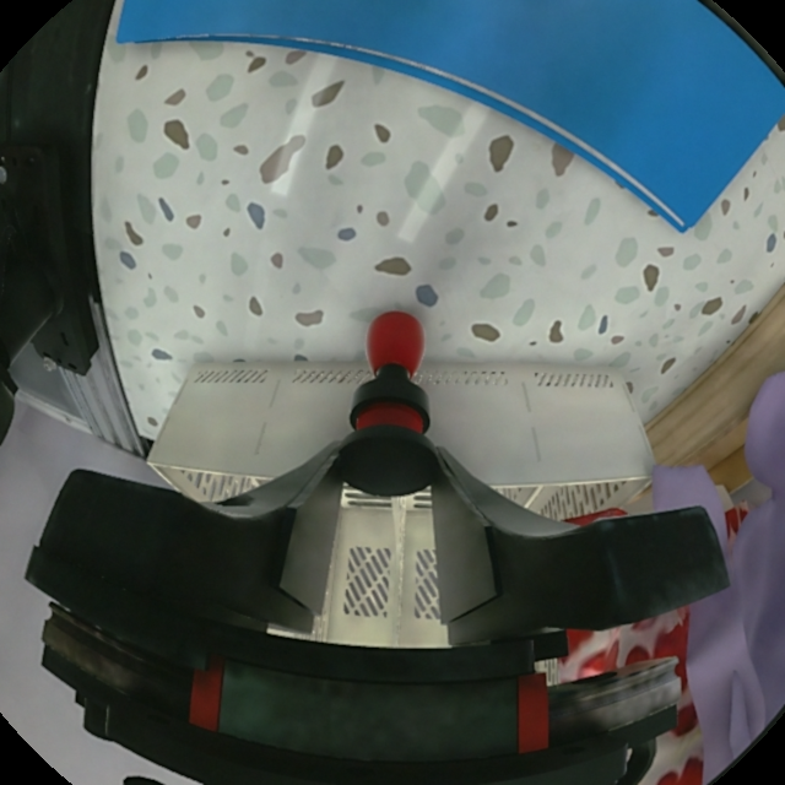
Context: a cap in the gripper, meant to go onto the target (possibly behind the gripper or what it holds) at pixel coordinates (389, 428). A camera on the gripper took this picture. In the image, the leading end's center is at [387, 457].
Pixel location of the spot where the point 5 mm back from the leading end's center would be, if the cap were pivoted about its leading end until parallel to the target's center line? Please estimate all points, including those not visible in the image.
[387, 468]

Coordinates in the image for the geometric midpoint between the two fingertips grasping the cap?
[389, 431]

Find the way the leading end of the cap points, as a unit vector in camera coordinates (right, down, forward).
[0.04, -0.67, 0.75]

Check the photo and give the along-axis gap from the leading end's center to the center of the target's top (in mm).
24.1

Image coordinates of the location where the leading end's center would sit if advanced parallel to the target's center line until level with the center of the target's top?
[391, 410]

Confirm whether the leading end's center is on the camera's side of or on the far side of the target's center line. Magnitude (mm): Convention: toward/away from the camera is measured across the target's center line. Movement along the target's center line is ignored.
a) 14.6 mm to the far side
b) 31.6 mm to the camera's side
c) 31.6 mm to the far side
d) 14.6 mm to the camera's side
d

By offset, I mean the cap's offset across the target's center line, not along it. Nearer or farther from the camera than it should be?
nearer

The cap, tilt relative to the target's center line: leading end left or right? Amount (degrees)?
0 degrees

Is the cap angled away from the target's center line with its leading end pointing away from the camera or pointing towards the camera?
away

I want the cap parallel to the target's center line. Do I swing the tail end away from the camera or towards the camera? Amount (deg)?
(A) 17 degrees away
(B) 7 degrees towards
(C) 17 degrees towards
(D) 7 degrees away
D
